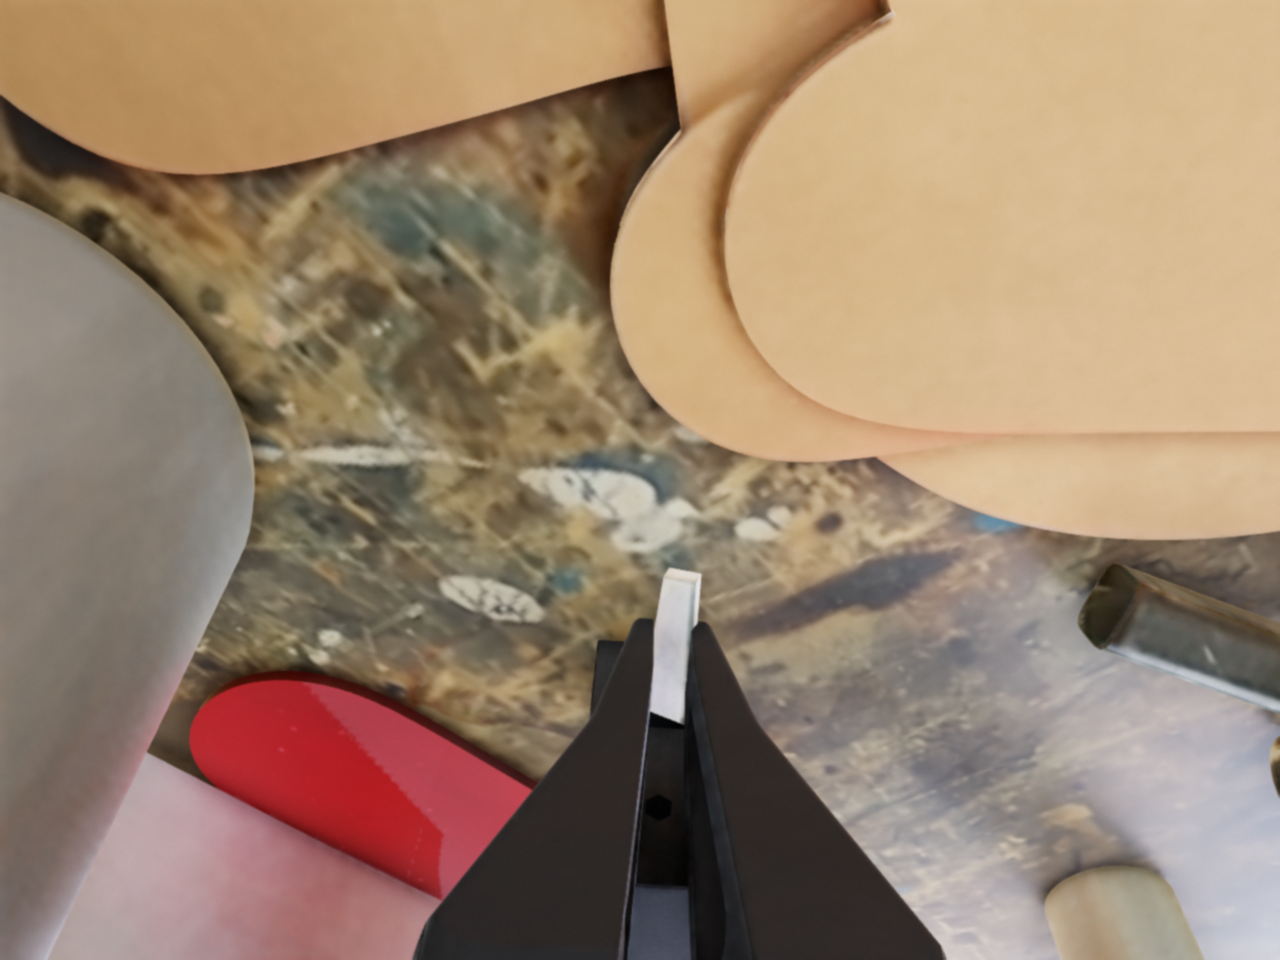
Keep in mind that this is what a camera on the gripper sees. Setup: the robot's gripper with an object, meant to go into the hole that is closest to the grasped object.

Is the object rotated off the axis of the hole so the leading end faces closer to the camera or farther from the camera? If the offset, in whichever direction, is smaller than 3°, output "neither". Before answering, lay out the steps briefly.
If it were straight, the object would be seen about 39° from end-on
It's seen about 37° from end-on
Its back end leans 39 - 37 = 2° closer to the camera, so its leading end points farther from the camera
So: neither

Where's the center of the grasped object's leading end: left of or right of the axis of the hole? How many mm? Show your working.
Leading end at x=664, y=712, hole at x=661, y=716
Gap along the axis ≈ 4.3 mm
Pushed straight in, it lands at x=663, y=726
Its miss has a component of 3.2 px right
Scale that way ≈ 5.08 px/mm
Offset = 3.2 / 5.08 = 0.6 mm
So: Right, 0.6 mm

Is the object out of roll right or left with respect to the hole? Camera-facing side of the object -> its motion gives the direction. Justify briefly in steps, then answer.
Across its leading end, its midline runs from x=643, y=703 to x=687, y=721
Matched to the hole, that would run from x=640, y=710 to x=688, y=713
So it's rolled about 23° left
So: Left

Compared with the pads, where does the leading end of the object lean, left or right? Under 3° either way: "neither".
neither

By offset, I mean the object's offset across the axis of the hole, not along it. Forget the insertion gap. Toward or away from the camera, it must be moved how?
Away from the camera

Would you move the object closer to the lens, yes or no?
No

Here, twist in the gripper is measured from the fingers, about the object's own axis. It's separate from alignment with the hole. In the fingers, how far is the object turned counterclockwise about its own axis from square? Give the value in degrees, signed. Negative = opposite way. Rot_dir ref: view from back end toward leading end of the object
-23

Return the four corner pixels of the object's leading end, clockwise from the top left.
x=645, y=698, x=689, y=716, x=684, y=726, x=640, y=707

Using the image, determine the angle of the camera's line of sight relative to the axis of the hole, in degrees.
39°
